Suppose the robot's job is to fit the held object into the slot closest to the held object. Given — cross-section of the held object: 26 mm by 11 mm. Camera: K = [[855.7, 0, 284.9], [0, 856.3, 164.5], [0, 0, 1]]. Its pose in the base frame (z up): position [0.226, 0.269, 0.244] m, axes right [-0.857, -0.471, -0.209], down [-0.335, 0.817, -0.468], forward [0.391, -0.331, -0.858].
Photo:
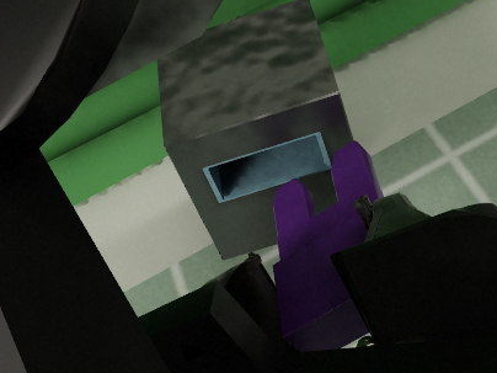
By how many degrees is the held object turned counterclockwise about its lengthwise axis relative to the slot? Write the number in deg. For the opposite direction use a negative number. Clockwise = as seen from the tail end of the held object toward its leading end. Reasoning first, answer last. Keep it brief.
Across its leading end, its midline runs from (277, 194) to (360, 141)
Matched to the slot, that would run from (269, 182) to (366, 154)
So it's rolled about 20° counterclockwise
Answer: 20
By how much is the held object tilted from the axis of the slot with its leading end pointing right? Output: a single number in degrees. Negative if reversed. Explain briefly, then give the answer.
Leading end at (318, 168)
30 mm back along its center line: (338, 258)
If it were straight, that would be at (343, 265)
The difference has a component of 4.1 px left
At about 4.77 px/mm, that's 4.1 / 4.77 = 0.9 mm
Its tail end leans asin(0.9 / 30) = 2° that way, so its leading end points right
Answer: 2
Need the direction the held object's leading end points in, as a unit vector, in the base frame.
[0.61, -0.71, -0.35]
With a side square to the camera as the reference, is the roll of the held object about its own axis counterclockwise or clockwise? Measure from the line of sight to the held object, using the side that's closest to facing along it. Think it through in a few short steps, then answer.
Across its leading end, its midline runs from (277, 194) to (360, 141)
Square to the camera, that would run from (268, 179) to (367, 157)
So it's rolled about 25° counterclockwise
Answer: counterclockwise
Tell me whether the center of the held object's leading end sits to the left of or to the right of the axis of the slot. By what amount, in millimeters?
right, 11.5 mm
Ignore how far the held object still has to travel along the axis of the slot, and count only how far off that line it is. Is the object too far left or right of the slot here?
right
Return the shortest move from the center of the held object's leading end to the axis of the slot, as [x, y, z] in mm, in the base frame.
[8.7, 7.5, 0.8]
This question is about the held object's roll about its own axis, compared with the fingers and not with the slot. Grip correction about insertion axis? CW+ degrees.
+8°
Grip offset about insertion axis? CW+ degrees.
-8°
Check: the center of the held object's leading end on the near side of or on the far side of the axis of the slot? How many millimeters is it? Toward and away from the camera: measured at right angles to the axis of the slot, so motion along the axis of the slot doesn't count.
near side, 0.3 mm
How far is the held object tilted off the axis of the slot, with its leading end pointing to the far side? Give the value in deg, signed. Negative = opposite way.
5
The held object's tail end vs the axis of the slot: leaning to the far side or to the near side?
near side
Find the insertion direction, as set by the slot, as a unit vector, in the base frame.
[0.64, -0.72, -0.27]
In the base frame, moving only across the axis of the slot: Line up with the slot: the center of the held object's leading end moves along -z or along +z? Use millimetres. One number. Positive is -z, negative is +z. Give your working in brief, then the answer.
Move right ≈ -11.5 mm, along [-0.76, -0.64, -0.09]
Move to the far side ≈ 0.3 mm, along [-0.11, 0.26, -0.96]
z: -11.5 × -0.09 + 0.3 × -0.96 = 0.7 mm
Answer: -0.7
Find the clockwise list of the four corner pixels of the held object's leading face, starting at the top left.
(272, 189), (355, 136), (364, 147), (282, 198)
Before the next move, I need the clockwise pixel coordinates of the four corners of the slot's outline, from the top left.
(207, 168), (315, 134), (327, 168), (223, 200)
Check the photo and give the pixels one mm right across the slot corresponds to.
4.2
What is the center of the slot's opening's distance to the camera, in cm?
20.5 cm
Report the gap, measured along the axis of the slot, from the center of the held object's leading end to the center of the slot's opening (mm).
4.2 mm
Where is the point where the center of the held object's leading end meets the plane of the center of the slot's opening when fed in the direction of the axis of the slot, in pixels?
(314, 156)
